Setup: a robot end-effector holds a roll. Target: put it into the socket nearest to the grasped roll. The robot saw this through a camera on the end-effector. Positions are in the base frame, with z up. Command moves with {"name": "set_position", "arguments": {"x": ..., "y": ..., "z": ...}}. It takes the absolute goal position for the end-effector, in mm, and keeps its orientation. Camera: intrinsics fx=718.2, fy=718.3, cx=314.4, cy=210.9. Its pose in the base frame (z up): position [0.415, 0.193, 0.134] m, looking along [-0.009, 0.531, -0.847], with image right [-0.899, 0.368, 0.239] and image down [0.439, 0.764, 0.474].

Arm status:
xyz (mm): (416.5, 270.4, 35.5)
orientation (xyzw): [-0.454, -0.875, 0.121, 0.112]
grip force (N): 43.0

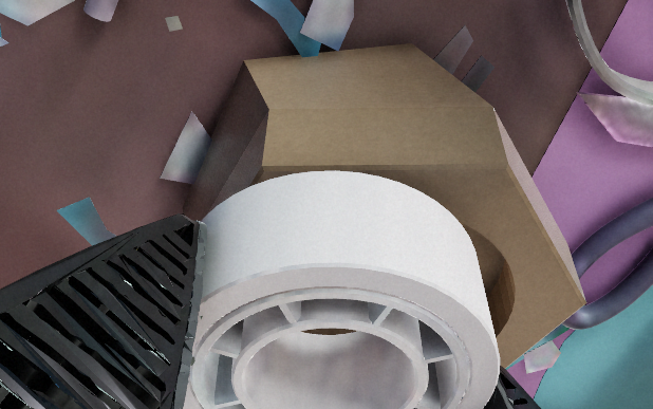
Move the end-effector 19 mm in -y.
{"name": "set_position", "arguments": {"x": 416.5, "y": 251.4, "z": 35.5}}
